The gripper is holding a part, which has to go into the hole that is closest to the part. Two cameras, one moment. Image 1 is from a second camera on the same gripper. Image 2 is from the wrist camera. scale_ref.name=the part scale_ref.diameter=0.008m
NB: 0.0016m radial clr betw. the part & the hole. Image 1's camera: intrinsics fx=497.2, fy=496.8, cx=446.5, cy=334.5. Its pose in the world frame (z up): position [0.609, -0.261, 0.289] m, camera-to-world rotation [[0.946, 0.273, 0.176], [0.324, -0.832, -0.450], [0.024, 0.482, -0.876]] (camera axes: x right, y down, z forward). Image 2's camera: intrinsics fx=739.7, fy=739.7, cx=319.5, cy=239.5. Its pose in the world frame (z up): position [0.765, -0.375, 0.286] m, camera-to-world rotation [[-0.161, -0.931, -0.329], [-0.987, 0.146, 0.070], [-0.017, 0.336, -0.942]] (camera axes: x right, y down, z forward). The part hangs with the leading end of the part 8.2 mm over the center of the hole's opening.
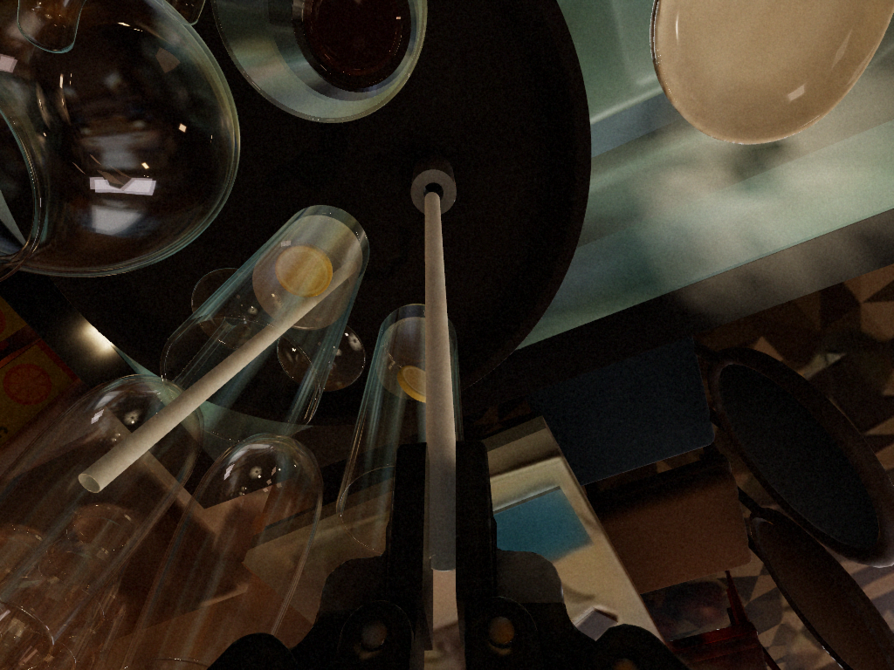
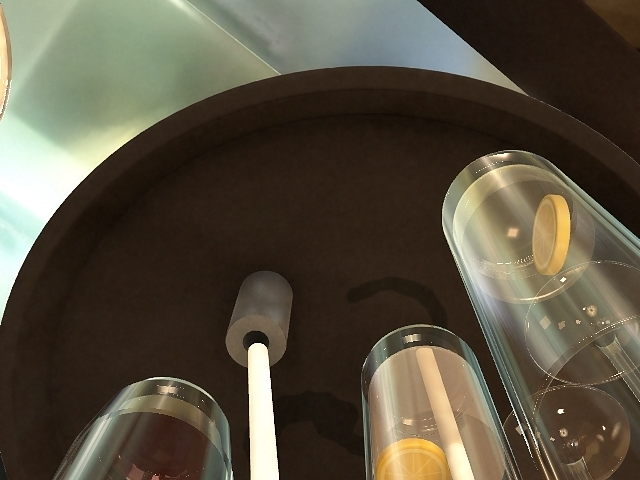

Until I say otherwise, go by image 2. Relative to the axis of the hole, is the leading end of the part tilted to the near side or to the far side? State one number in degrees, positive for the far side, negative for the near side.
6.0
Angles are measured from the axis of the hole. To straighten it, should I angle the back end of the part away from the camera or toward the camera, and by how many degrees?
Away from the camera, 6.0 degrees
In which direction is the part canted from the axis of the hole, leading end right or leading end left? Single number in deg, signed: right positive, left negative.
-5.8
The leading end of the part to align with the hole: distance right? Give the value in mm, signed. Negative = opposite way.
-1.5
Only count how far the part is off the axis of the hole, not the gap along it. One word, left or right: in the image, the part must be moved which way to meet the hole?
left
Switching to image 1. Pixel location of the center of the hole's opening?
(433, 192)
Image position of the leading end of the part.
(432, 199)
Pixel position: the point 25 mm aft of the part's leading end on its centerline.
(432, 218)
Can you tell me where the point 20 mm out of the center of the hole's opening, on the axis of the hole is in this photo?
(433, 201)
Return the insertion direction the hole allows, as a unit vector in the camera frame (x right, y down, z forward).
[-0.02, -0.48, 0.88]
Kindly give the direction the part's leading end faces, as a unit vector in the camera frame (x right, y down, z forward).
[-0.04, -0.60, 0.80]
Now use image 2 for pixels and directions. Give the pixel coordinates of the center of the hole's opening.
(255, 342)
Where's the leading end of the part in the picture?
(257, 352)
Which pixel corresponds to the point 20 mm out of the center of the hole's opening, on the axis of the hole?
(250, 366)
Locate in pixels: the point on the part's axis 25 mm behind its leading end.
(259, 379)
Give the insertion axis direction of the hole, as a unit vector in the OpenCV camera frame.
[0.02, -0.34, 0.94]
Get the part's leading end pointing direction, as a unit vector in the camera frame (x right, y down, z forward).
[-0.10, -0.26, 0.96]
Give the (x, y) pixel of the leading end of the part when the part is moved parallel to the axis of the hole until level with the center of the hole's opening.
(259, 342)
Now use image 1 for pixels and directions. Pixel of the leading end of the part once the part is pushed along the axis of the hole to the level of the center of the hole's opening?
(432, 195)
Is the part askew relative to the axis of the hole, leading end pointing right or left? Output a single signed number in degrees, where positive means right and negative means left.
-0.8
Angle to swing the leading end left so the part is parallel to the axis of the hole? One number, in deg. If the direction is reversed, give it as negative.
-0.8
